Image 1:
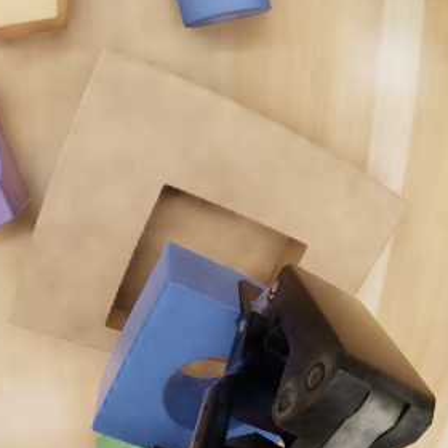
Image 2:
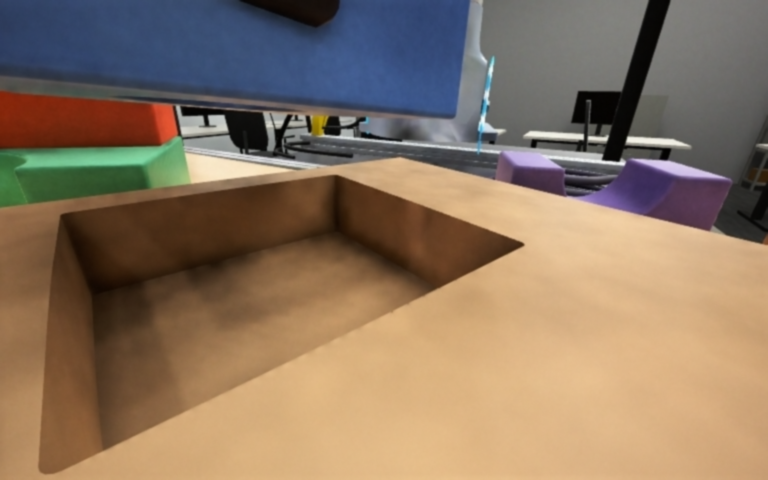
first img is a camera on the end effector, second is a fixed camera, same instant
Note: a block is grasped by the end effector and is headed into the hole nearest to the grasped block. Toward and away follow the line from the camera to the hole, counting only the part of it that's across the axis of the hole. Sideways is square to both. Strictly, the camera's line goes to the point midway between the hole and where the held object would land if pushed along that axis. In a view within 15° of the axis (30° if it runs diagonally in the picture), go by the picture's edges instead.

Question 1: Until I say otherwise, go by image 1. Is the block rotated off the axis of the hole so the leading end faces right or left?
Right

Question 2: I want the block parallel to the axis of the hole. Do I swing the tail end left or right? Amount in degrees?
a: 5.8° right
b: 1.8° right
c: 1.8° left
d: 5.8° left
a

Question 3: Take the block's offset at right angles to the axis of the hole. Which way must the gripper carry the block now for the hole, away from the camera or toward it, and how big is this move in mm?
Toward the camera, 16 mm.

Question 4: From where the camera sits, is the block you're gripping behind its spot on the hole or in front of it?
Behind

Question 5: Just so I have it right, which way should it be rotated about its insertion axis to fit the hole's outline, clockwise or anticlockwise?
Anticlockwise

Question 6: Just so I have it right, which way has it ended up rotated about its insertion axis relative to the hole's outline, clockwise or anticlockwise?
Clockwise

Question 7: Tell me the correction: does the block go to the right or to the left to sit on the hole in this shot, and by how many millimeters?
To the right, 8 millimeters

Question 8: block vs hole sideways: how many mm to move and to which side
8 mm, right
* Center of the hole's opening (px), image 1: [205, 285]
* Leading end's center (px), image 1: [207, 344]
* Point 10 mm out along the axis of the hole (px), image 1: [209, 294]
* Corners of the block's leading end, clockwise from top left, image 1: [168, 239], [320, 311], [237, 425], [100, 375]
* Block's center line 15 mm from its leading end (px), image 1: [209, 363]
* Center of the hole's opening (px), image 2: [282, 228]
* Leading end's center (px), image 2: [218, 105]
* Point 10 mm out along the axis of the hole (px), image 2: [278, 184]
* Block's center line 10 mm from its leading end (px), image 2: [213, 55]
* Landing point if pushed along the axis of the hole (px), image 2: [234, 210]
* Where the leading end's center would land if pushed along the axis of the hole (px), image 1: [199, 318]

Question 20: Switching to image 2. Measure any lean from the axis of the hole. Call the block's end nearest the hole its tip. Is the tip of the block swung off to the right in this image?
No.

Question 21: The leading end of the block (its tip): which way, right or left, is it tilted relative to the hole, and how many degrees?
Left, 3.5°
